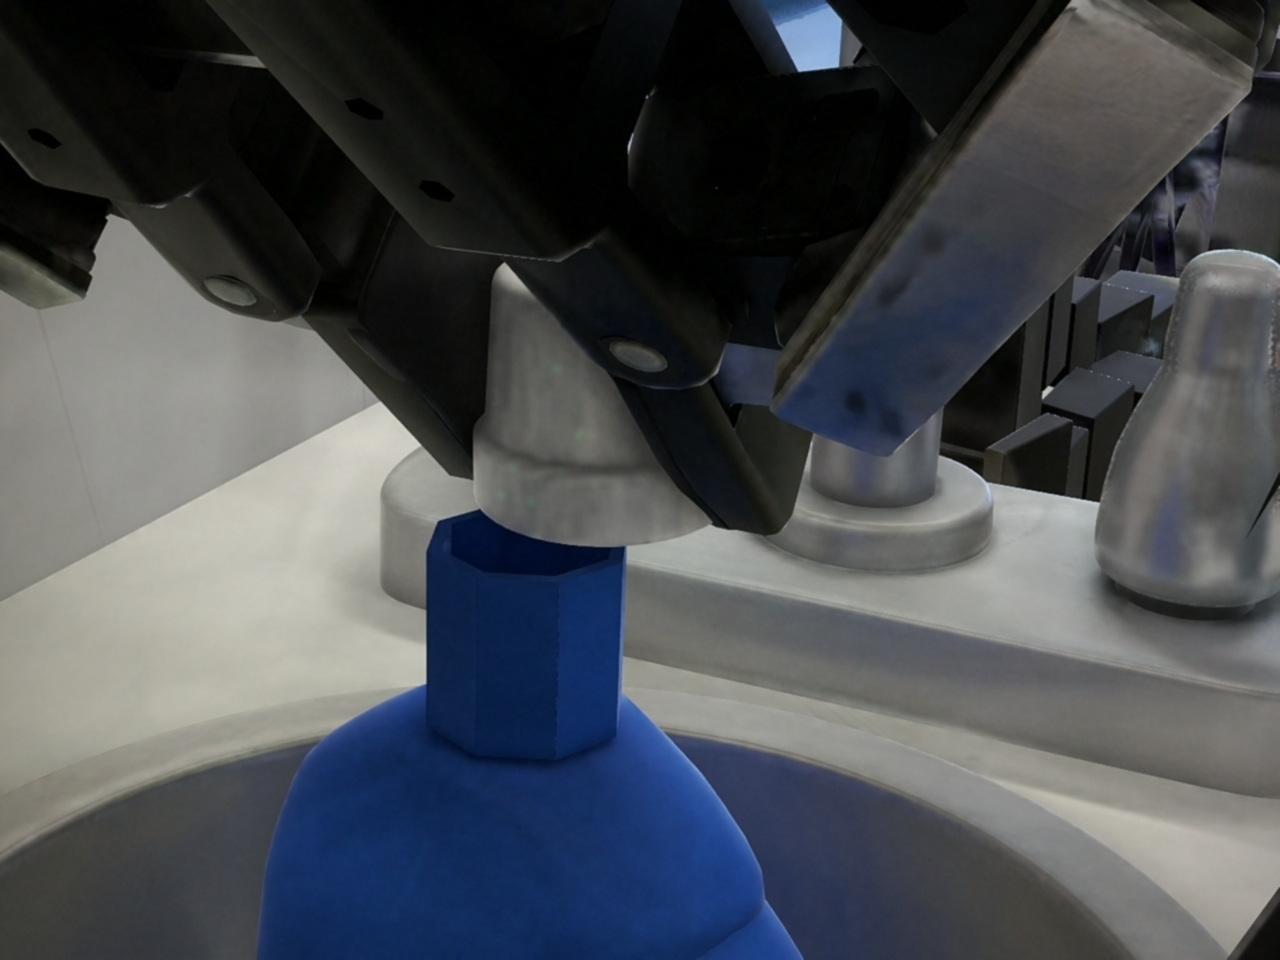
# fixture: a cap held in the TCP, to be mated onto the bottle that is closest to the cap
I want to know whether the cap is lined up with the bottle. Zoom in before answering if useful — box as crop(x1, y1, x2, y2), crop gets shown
crop(360, 180, 880, 700)
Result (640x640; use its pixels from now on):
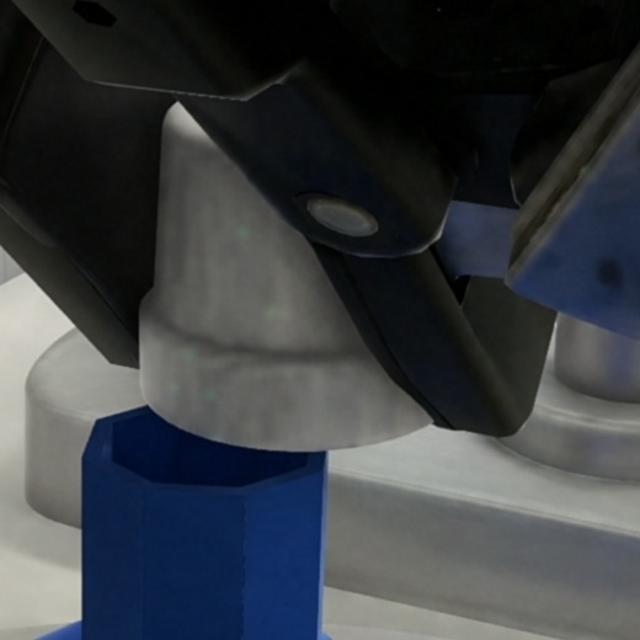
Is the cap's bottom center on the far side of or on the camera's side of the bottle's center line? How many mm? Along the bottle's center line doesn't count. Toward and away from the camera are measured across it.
3.8 mm to the far side
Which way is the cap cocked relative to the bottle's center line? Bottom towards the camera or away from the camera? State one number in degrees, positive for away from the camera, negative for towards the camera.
+1
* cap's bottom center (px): (299, 387)
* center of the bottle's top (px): (207, 443)
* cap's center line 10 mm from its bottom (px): (300, 269)
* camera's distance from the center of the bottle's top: 19.5 cm
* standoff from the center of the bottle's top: 3.4 mm
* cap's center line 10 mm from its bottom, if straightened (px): (302, 268)
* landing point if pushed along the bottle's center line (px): (298, 426)
